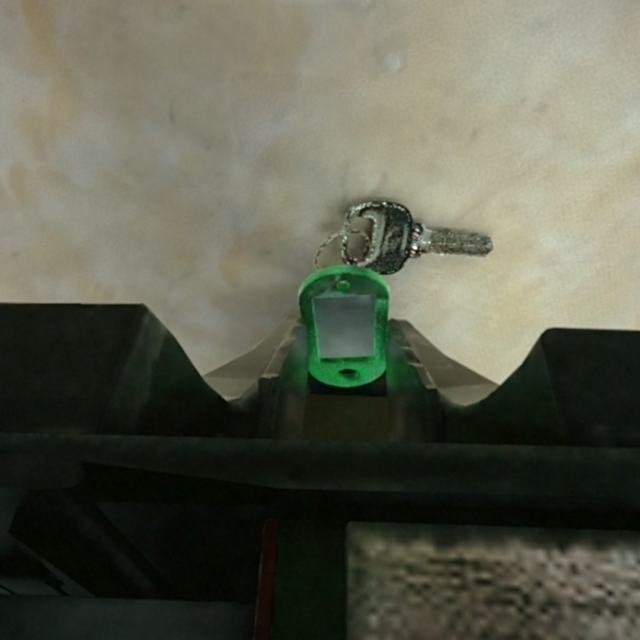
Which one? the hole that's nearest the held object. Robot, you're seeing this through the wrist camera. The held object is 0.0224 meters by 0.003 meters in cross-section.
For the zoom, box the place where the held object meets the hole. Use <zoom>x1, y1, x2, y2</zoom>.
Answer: <zoom>220, 220, 450, 450</zoom>
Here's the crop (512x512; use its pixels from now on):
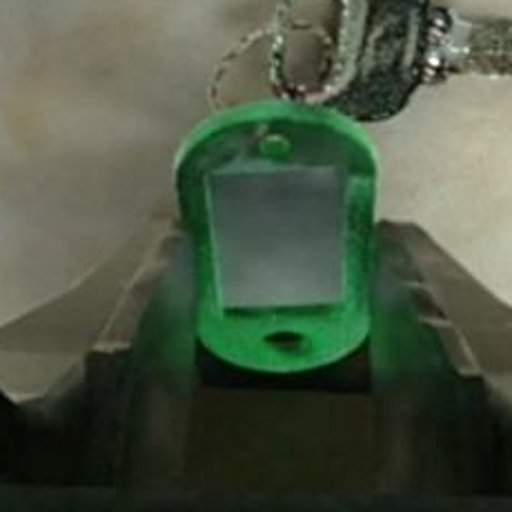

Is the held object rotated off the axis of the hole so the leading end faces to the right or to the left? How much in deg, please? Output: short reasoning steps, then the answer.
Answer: Leading end at (285, 364)
30 mm back along its center line: (278, 223)
If it were straight, that would be at (275, 241)
The difference has a component of 4.4 px to the right
At about 8.84 px/mm, that's 4.4 / 8.84 = 0.5 mm
Its tail end leans asin(0.5 / 30) = 1° that way, so its leading end points to the left
=> left, 1 degree

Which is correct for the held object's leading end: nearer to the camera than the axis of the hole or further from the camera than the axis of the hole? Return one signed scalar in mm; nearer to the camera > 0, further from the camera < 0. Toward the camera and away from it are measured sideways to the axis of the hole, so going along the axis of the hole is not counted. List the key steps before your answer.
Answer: Leading end at (285, 364), hole at (283, 375)
Gap along the axis ≈ 2.8 mm
Pushed straight in, it lands at (286, 373)
Its miss has a component of 1.9 px further from the camera
Scale that way ≈ 6.73 px/mm
Offset = 1.9 / 6.73 = 0.3 mm
=> -0.3

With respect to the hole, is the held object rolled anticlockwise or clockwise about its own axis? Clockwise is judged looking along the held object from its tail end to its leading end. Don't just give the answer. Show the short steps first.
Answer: Across its leading end, its midline runs from (245, 365) to (324, 362)
Matched to the hole, that would run from (245, 362) to (324, 365)
So it's rolled about 6° anticlockwise
=> anticlockwise

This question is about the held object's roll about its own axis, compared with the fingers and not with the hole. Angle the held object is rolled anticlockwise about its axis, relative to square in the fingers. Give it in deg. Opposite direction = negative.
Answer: 3

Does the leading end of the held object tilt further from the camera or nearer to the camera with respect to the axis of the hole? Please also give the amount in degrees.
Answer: nearer, 5 degrees

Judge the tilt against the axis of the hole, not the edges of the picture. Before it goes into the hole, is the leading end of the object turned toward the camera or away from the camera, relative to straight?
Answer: toward

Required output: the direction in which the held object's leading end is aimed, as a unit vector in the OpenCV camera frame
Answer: [0.06, 0.62, 0.78]

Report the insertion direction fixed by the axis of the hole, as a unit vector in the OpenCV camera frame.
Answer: [0.08, 0.55, 0.83]
